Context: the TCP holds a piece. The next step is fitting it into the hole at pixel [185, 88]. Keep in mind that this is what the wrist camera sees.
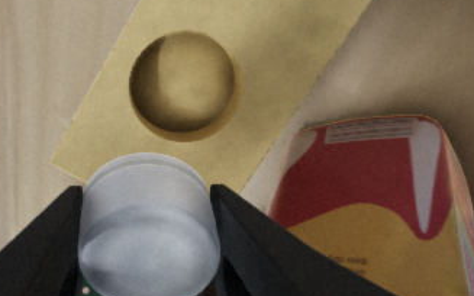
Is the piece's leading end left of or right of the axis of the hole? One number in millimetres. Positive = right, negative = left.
-18.1
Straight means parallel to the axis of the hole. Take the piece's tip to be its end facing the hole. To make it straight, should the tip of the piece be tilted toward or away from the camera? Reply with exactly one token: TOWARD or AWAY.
AWAY
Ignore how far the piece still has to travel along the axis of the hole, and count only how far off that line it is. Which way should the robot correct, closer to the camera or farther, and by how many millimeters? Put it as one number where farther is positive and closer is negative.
-17.7 mm
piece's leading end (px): [145, 206]
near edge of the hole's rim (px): [171, 33]
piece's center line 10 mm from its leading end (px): [147, 239]
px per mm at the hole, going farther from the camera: 3.3
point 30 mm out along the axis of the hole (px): [202, 113]
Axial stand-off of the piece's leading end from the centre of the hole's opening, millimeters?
Unclear from nearly end-on: about 29 to 42 mm. A look from the side would settle it.
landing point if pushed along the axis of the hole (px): [142, 157]
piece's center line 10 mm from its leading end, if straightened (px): [147, 230]
